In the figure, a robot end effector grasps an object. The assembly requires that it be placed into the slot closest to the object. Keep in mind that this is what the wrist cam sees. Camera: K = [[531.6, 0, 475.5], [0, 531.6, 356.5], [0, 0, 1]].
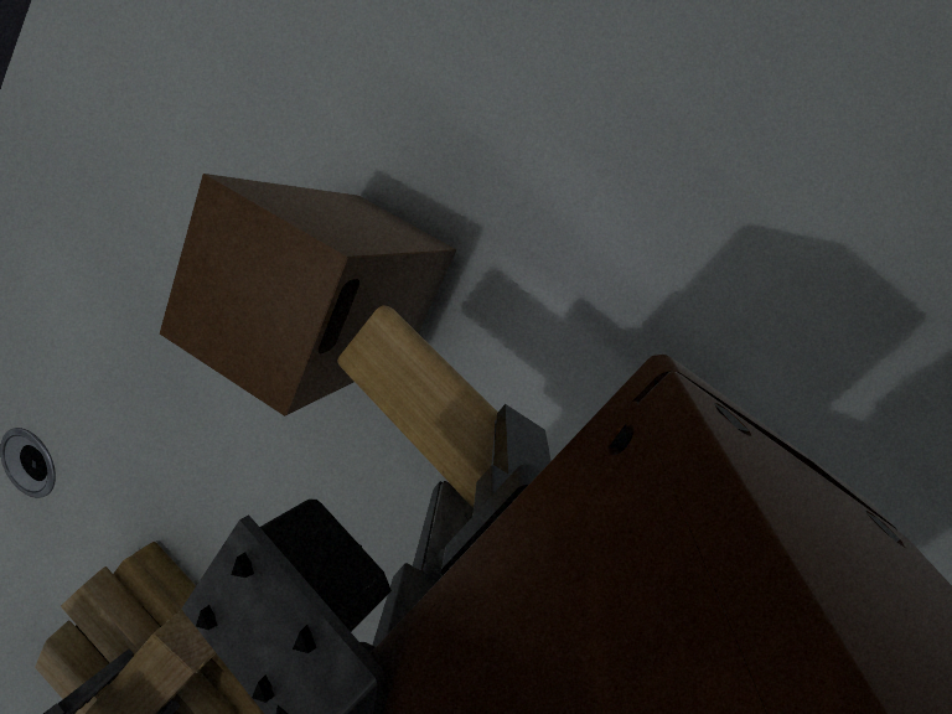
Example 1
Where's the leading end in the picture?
(362, 333)
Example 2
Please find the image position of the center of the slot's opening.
(339, 316)
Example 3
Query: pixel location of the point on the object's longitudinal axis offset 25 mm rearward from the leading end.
(408, 380)
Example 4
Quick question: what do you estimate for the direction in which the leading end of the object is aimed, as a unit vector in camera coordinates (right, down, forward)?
[-0.70, -0.67, 0.26]
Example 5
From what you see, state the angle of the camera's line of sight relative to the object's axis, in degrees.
65
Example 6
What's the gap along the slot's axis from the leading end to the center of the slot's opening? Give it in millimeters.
10 mm
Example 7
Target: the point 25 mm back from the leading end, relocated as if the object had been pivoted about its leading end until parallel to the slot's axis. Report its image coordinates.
(419, 368)
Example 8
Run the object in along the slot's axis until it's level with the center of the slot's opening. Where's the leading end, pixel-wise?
(340, 320)
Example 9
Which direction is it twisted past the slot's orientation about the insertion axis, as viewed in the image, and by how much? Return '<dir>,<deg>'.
clockwise,10
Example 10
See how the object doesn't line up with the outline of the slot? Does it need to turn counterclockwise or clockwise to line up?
counterclockwise
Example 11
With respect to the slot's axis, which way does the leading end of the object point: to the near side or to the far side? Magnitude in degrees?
5° to the far side
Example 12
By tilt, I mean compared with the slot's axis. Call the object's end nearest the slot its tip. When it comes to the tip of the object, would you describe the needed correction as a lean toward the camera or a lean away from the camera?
Toward
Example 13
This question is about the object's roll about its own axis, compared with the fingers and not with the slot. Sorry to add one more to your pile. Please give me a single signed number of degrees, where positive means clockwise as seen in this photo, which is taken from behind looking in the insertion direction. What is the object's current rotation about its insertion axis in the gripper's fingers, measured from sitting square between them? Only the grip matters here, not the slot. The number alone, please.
10
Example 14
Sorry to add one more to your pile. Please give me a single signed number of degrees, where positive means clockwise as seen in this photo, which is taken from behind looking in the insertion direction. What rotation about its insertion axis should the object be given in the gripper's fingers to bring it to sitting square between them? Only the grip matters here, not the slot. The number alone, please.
-10
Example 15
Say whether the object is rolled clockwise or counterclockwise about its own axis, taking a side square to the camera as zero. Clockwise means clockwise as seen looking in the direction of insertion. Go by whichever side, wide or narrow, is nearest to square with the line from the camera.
counterclockwise
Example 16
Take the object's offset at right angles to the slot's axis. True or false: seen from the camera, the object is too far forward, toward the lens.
False
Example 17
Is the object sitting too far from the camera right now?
Yes
